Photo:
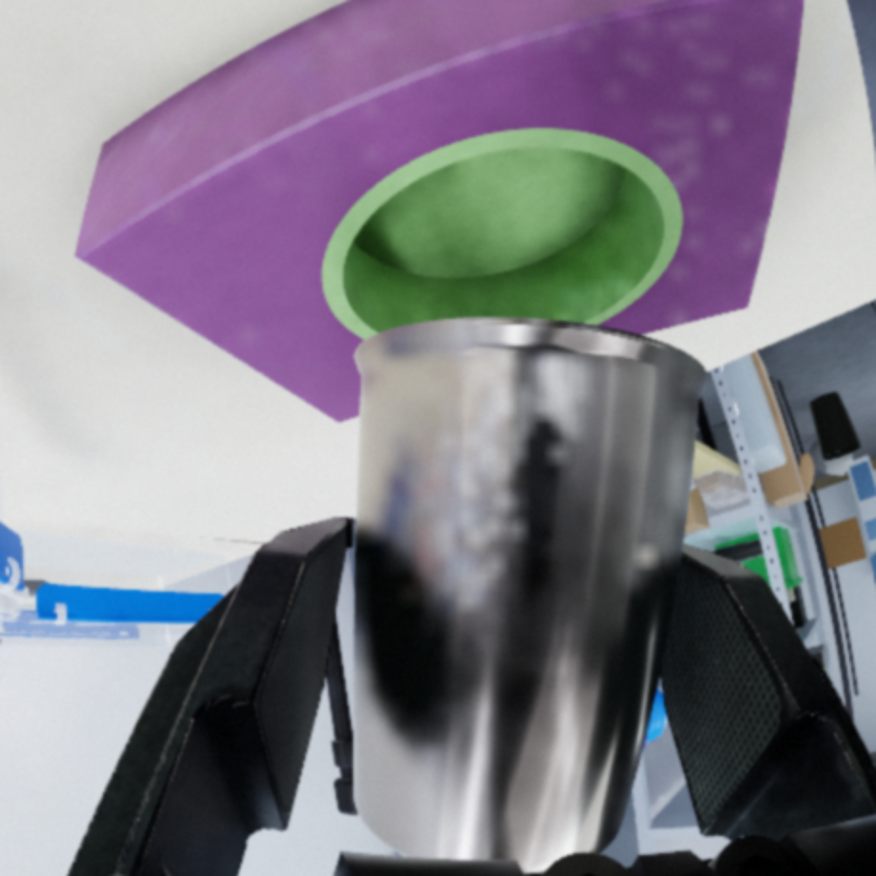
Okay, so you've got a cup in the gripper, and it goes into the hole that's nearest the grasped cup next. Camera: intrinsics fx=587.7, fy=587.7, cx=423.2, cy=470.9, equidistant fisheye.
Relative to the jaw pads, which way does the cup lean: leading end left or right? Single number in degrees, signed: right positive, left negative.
1.0
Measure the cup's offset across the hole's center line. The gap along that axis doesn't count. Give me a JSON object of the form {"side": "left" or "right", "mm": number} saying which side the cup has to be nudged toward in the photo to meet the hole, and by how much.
{"side": "right", "mm": 0.8}
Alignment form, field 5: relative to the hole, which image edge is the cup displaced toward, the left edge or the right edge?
Left edge
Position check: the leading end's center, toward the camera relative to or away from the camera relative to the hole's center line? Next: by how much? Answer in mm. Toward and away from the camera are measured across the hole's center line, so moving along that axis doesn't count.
away, 0.9 mm
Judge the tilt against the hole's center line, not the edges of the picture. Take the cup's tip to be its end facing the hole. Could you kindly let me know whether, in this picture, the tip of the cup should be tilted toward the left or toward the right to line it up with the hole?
The tip should be tilted toward the left.
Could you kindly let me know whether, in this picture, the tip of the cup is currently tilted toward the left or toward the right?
The tip is tilted toward the right.
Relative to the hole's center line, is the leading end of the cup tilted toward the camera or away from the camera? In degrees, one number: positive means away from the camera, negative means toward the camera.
-11.1
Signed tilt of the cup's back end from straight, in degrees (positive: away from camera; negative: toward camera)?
+11.1°
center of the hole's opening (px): (508, 269)
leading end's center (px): (530, 372)
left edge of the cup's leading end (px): (364, 367)
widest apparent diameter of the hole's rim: 326 px
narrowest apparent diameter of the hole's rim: 193 px
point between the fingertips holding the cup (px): (513, 530)
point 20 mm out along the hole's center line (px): (533, 363)
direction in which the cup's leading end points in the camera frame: [0.08, -1.00, 0.05]
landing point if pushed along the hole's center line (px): (504, 273)
